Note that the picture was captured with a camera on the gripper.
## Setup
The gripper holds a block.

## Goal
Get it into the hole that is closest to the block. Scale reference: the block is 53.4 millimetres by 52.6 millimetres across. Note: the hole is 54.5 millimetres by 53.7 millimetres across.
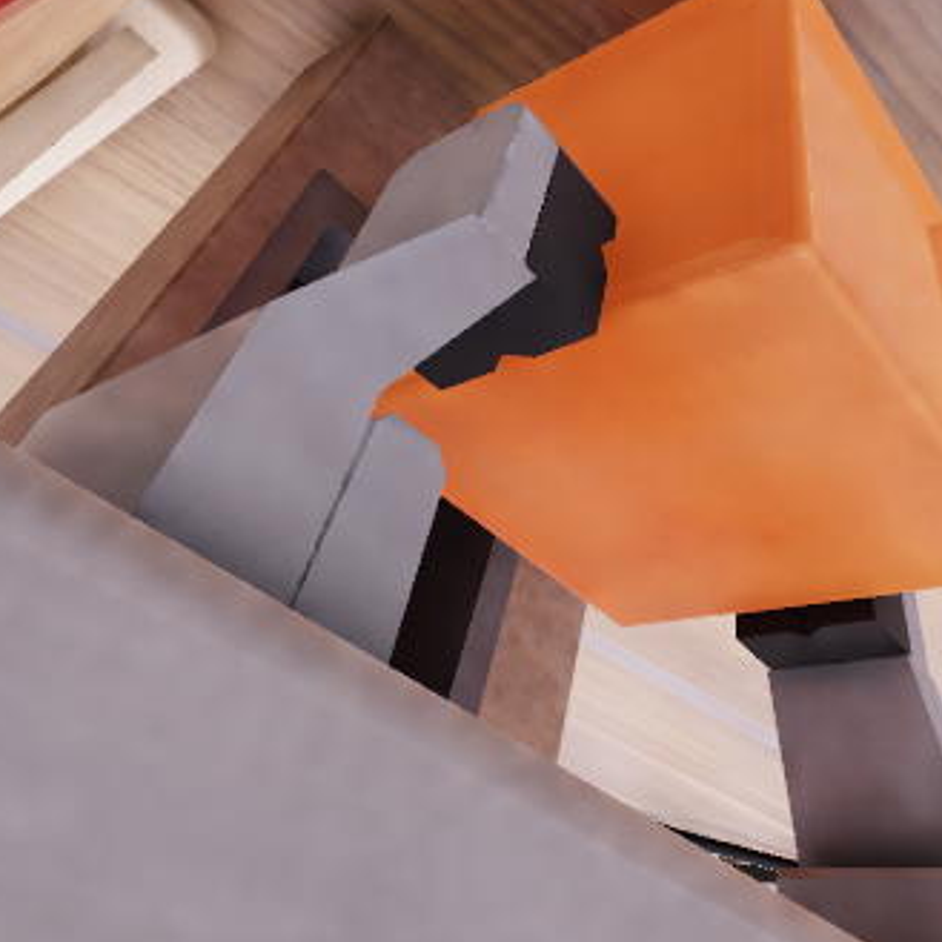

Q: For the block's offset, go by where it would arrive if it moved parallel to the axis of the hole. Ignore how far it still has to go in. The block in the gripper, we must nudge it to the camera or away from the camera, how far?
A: To the camera, 5.1 mm.

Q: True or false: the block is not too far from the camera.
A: False

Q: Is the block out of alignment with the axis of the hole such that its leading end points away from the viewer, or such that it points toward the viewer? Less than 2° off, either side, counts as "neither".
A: neither
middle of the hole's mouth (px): [380, 456]
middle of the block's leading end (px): [540, 350]
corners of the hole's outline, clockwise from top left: [331, 218], [534, 400], [437, 736], [110, 555]
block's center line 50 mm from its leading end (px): [872, 238]

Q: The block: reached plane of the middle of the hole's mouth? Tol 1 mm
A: no
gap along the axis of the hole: 30.8 mm
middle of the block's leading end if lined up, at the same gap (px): [531, 417]
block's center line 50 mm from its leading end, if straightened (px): [872, 246]
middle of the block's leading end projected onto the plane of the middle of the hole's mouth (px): [396, 395]
